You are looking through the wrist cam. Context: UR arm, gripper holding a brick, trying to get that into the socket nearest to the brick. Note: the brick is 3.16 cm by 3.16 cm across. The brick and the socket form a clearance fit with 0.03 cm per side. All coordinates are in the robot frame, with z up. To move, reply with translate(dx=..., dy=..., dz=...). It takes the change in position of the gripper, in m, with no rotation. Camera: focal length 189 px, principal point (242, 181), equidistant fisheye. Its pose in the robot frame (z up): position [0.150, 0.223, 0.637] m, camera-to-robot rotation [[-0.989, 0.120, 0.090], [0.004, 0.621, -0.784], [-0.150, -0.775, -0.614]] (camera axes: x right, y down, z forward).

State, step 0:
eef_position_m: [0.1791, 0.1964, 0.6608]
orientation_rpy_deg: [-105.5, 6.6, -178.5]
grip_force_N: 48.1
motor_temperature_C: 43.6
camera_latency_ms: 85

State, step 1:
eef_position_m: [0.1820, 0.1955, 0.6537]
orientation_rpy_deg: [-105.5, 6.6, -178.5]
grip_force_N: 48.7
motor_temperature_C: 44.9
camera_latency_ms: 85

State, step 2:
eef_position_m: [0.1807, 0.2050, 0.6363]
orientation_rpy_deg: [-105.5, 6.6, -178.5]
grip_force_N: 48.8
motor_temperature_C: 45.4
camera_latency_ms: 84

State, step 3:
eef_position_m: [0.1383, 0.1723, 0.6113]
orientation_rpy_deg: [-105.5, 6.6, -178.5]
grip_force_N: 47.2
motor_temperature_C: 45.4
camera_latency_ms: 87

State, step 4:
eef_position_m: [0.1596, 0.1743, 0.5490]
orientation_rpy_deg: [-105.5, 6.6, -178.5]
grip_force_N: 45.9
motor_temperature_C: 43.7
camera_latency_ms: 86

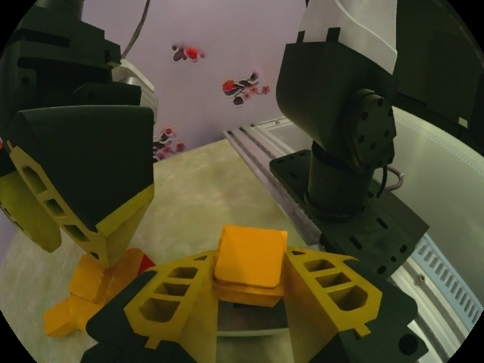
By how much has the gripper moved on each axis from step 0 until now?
[-0.0195, -0.0221, -0.1118]
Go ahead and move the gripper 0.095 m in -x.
translate(dx=-0.0950, dy=0.0000, dz=0.0000)
